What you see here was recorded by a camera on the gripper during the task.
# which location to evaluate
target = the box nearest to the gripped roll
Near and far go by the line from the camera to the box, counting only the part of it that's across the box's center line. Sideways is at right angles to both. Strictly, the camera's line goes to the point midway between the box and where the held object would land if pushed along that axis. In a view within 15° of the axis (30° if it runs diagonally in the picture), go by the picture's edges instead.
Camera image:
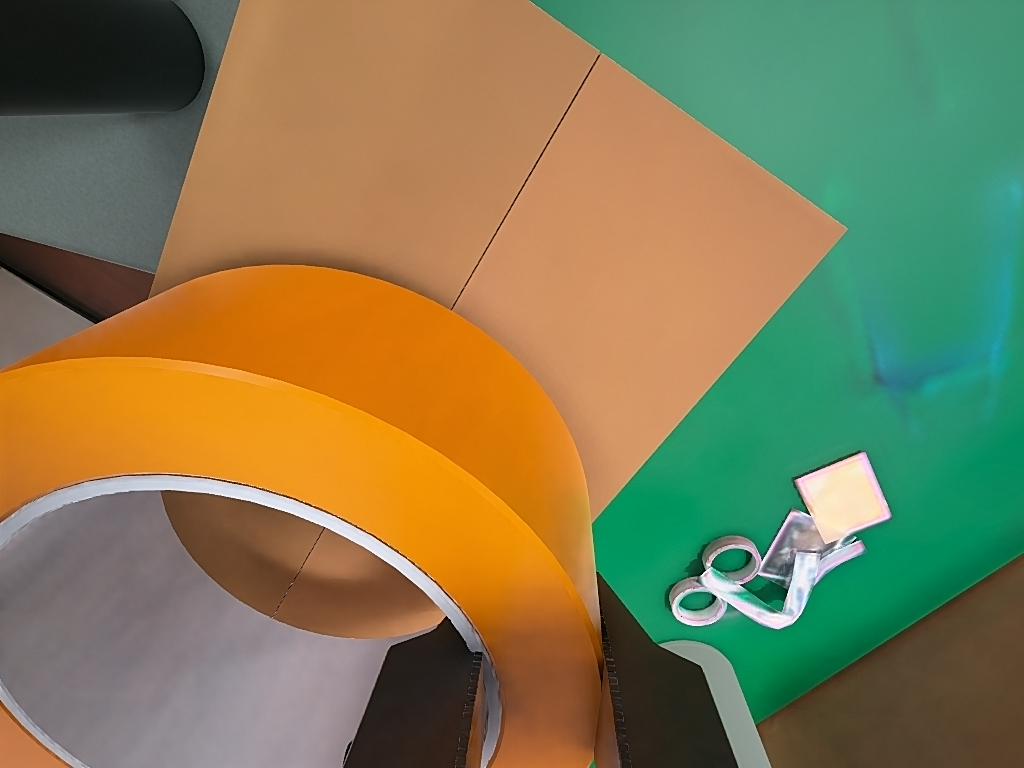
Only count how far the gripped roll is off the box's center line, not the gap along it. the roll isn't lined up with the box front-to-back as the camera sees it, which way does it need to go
back, away from the camera
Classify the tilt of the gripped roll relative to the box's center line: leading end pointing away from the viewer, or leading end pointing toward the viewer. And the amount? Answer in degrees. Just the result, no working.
0°
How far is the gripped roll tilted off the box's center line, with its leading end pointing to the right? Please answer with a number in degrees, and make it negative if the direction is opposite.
1
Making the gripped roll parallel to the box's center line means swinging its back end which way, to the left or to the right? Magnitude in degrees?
1° right
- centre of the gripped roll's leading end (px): [333, 515]
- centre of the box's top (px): [355, 474]
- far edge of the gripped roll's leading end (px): [258, 661]
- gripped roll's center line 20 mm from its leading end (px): [296, 584]
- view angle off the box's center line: 40°
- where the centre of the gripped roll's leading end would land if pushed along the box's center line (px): [365, 453]
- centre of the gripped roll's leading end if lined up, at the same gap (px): [322, 538]
